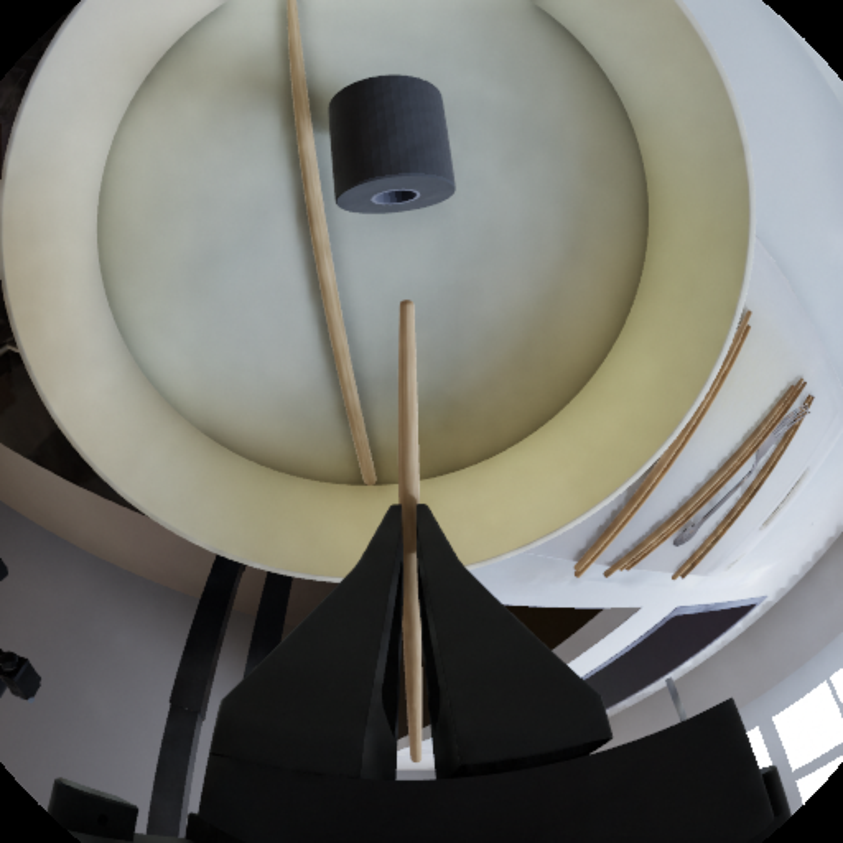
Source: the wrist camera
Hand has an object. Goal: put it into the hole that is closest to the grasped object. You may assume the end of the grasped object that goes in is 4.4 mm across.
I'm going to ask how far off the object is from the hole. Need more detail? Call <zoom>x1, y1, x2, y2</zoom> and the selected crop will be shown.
<zoom>240, 120, 530, 410</zoom>
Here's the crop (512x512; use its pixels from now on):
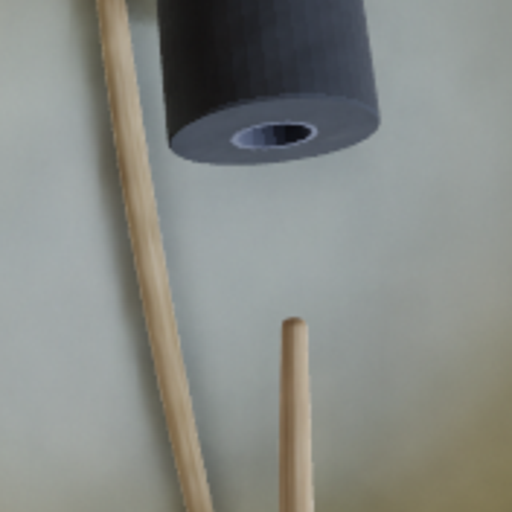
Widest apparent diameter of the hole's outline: 74 px
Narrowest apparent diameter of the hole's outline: 22 px
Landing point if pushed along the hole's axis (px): [273, 140]
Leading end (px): [294, 317]
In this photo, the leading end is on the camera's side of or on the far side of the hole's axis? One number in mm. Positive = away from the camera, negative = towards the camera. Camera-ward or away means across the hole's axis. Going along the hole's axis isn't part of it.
+2.0
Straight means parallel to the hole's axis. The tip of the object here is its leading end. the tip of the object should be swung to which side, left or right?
left
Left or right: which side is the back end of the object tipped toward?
Left
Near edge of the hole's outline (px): [273, 124]
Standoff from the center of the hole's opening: 26.5 mm
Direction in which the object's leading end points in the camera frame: [0.00, -0.96, -0.28]
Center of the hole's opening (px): [274, 136]
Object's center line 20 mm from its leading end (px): [295, 455]
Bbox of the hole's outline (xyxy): [237, 123, 311, 147]
